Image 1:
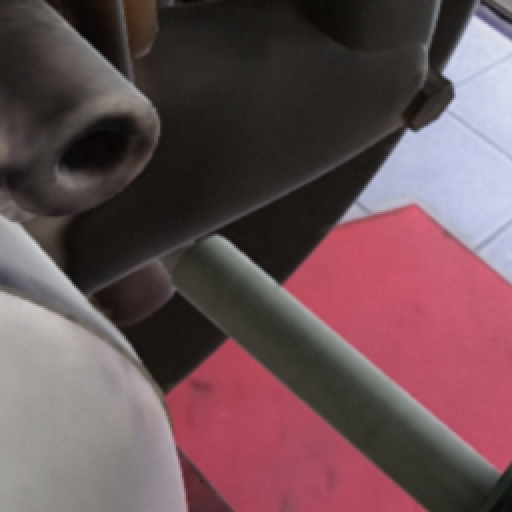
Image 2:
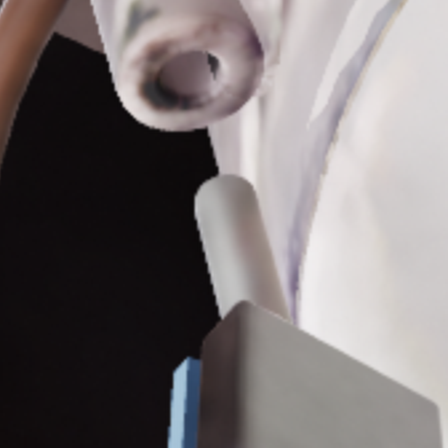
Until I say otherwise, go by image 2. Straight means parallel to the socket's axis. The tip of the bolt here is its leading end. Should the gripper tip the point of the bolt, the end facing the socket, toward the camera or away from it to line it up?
Toward the camera
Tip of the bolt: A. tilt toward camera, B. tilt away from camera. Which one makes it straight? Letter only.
A
